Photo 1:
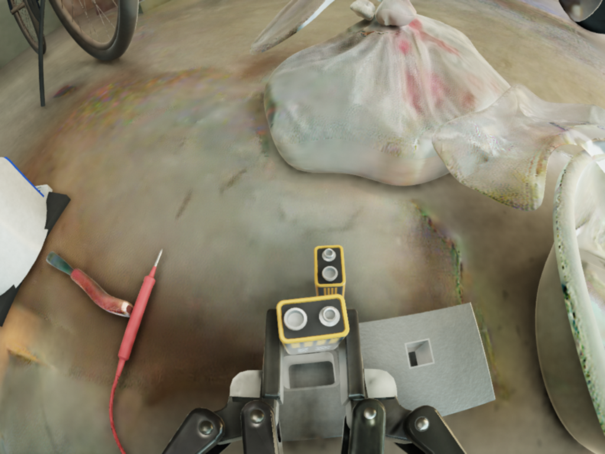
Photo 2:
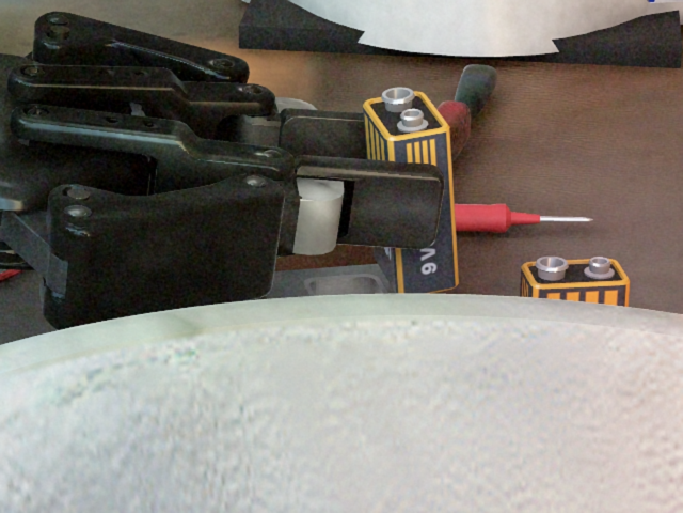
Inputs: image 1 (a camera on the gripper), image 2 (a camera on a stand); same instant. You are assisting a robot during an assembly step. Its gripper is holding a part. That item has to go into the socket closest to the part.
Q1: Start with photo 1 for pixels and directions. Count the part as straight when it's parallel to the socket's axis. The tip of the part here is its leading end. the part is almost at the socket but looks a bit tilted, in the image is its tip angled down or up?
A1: its tip is angled up.
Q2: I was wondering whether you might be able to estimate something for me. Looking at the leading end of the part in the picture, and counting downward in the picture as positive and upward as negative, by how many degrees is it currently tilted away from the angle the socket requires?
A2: -6°
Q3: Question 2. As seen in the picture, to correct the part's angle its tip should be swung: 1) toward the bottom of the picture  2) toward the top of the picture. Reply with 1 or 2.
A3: 1
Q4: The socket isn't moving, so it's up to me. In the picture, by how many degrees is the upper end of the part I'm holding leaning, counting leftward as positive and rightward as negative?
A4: -4°
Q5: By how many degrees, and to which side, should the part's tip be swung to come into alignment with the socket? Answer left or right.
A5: 4 degrees, right
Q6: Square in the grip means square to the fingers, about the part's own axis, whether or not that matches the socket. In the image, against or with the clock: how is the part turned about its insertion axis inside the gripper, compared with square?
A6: against the clock
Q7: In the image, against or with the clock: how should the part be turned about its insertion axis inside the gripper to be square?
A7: with the clock
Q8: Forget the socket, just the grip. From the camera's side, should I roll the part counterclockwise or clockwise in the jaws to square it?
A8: clockwise
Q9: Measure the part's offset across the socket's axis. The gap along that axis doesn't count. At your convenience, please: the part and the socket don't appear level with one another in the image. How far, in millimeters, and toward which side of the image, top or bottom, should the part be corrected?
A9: Toward the bottom, 17 mm
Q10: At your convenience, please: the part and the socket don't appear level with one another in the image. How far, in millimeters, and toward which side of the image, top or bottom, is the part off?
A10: Toward the top, 17 mm
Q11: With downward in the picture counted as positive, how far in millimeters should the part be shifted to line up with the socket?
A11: +17 mm
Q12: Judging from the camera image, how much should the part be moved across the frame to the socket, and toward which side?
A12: 2 mm toward the left
